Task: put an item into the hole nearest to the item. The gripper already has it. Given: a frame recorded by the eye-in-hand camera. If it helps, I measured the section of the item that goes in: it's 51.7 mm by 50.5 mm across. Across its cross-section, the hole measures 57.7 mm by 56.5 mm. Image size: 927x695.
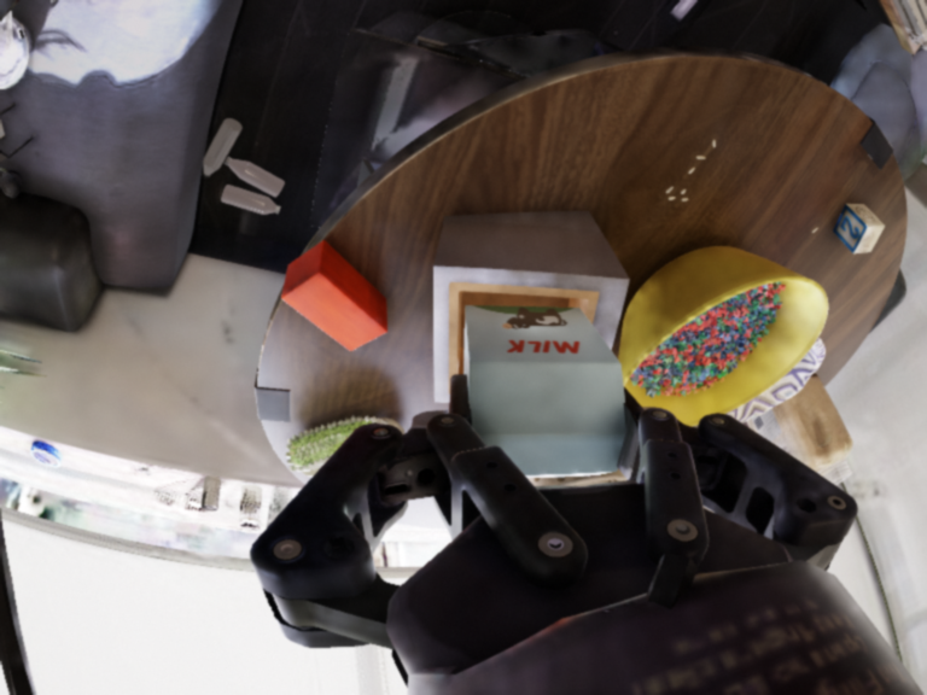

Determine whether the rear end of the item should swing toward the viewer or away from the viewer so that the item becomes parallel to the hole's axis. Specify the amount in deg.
Away, 10°
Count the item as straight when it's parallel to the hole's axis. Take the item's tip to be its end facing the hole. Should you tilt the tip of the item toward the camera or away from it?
toward
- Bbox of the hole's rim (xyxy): [456, 290, 589, 393]
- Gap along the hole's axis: 6.7 mm
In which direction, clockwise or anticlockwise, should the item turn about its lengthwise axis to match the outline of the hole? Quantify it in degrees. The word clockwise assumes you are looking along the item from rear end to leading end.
Clockwise, 1°
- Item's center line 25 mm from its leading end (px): [528, 385]
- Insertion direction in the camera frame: [0.05, -0.60, 0.80]
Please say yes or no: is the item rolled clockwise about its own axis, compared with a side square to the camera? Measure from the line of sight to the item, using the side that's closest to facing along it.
Yes
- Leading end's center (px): [520, 357]
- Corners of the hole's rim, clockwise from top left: [459, 290], [589, 299], [567, 393], [456, 388]
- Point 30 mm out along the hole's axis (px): [522, 390]
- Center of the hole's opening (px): [518, 346]
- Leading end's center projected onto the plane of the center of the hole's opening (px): [519, 348]
